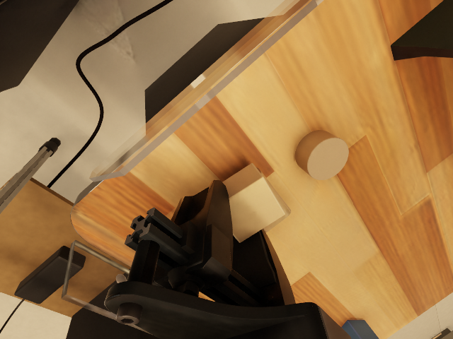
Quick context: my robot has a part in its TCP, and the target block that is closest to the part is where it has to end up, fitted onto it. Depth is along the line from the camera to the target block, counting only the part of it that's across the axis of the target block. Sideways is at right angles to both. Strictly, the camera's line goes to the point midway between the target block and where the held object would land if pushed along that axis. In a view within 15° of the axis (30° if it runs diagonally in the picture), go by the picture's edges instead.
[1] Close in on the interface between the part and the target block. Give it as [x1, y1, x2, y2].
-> [150, 90, 340, 280]
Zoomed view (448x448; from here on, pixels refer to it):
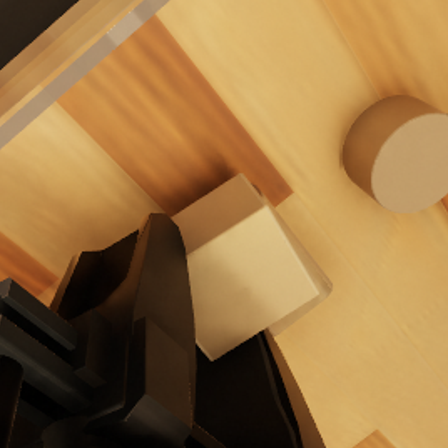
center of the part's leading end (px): (214, 246)
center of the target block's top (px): (268, 276)
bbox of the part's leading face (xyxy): [131, 170, 290, 314]
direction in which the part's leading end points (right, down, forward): [-0.25, -0.45, 0.86]
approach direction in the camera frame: [-0.27, -0.44, 0.86]
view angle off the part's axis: 38 degrees
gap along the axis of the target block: 2.1 mm
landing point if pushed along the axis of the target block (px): (211, 242)
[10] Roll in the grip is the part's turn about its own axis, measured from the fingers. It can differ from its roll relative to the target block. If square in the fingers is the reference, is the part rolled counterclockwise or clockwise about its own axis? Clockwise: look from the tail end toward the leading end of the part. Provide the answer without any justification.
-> clockwise
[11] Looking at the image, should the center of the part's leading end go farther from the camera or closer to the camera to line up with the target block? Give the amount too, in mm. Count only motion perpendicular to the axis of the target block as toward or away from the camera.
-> 19.3 mm farther
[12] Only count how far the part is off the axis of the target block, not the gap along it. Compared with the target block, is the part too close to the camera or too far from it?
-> Too close
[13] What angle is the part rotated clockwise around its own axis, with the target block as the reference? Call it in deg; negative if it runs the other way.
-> 6
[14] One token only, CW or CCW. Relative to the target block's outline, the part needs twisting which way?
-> CCW
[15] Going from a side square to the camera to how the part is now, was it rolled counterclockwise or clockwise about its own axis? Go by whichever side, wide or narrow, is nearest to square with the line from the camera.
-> counterclockwise
